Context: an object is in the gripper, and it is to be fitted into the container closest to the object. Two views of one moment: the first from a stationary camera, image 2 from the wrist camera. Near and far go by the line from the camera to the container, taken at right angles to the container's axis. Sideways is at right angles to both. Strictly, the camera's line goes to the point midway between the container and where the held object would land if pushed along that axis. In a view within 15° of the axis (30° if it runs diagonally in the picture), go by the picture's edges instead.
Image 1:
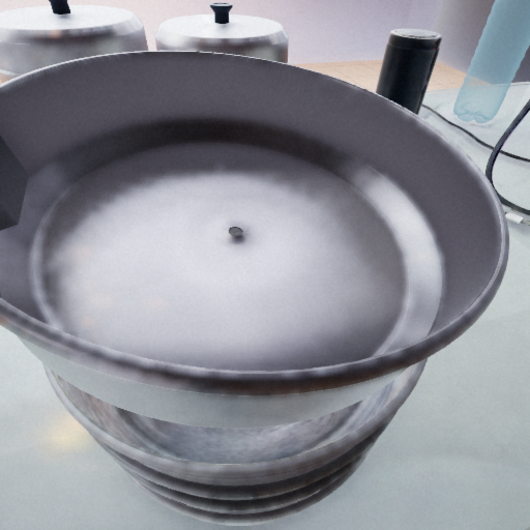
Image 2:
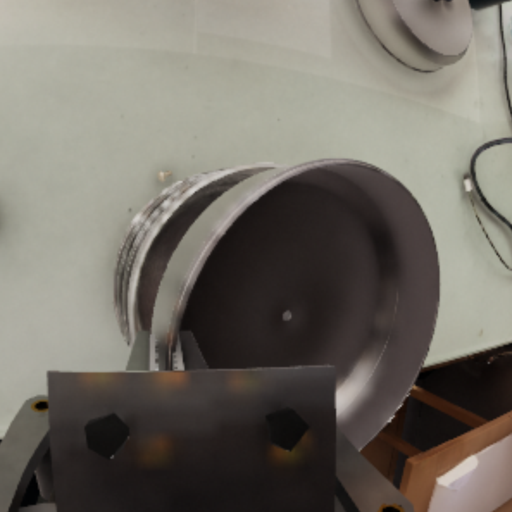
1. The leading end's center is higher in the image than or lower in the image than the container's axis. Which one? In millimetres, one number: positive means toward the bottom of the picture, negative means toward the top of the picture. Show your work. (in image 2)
Leading end at (285, 314), container at (272, 307)
Gap along the axis ≈ 18.4 mm
Pushed straight in, it lands at (268, 307)
Its miss has a component of 1.6 px toward the bottom of the picture
Scale that way ≈ 1.83 px/mm
Offset = 1.6 / 1.83 = 0.9 mm
So: 0.9
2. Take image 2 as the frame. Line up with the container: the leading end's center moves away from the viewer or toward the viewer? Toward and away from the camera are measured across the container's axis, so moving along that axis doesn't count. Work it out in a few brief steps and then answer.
Image 2: leading end at (285, 314), container at (272, 307)
Image 1: leading end at (235, 234), container at (241, 267)
Let g be the gap along the axis, d the offset away from image 2's camera, and s the offset downward in image 2
s ≈ 0.9 mm
In image 2 it looks 7.8 mm out along the axis: 0.52 g + 0.85 d = 7.8
In image 1 it looks 12.8 mm out along the axis: 0.71 g - 0.15 d - 0.68 s = 12.8
Solving: g = 18.4 mm, d = -2.1 mm
So: away
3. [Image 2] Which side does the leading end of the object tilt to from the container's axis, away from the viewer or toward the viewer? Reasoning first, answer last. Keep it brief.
If it were straight, the object would be seen about 33° from end-on
It's seen about 40° from end-on
Its tail end leans 40 - 33 = 7° away from the viewer, so its leading end points toward the viewer
So: toward
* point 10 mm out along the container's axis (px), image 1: (241, 250)
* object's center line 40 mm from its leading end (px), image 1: (245, 137)
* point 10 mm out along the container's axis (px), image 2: (281, 311)
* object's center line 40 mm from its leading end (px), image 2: (337, 341)
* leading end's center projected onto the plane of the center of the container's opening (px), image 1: (236, 268)
